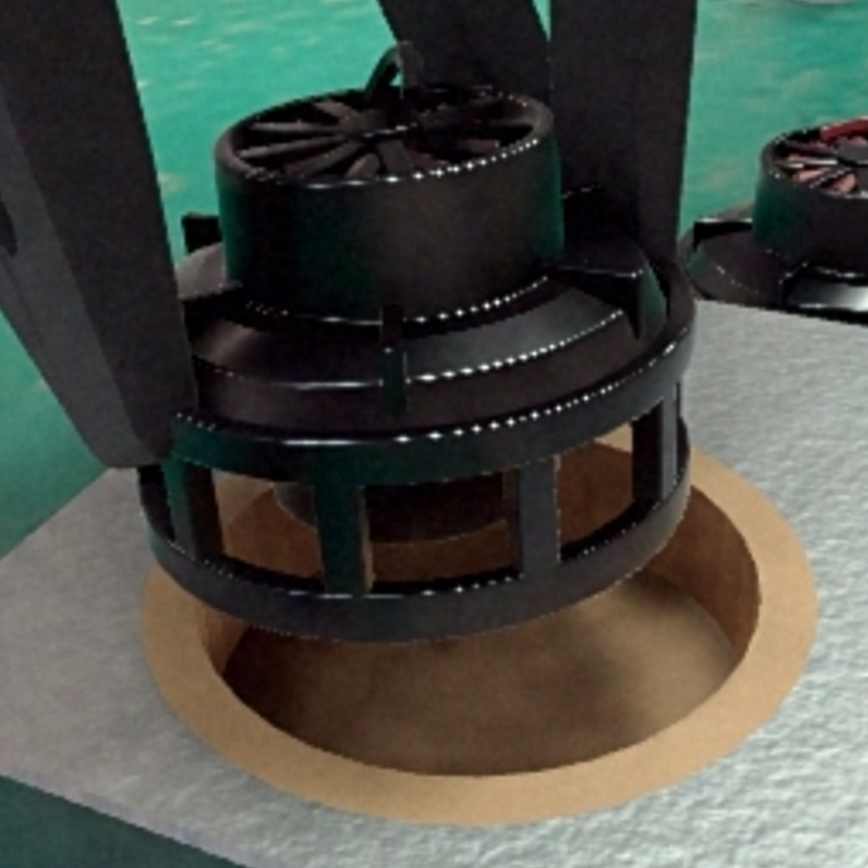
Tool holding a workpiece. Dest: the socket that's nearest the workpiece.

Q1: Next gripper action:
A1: Tilt the workpiece's back end 4.0° nearer to the camera, pivoting on its lower end. Move the workpiece 3.9 mm to the right and 4.8 mm nearer to the camera. Then slide it straight in.
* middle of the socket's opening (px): [475, 573]
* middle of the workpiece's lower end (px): [416, 484]
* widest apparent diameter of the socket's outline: 562 px
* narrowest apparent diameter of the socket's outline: 349 px
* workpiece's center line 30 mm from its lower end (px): [377, 63]
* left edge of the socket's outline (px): [197, 587]
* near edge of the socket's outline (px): [490, 777]
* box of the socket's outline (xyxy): [197, 427, 759, 777]
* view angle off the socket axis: 52.6°
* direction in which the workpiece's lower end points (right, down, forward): [0.08, 0.88, 0.47]
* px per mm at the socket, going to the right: 14.2
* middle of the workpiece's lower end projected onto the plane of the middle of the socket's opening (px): [419, 536]
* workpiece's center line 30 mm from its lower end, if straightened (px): [391, 71]
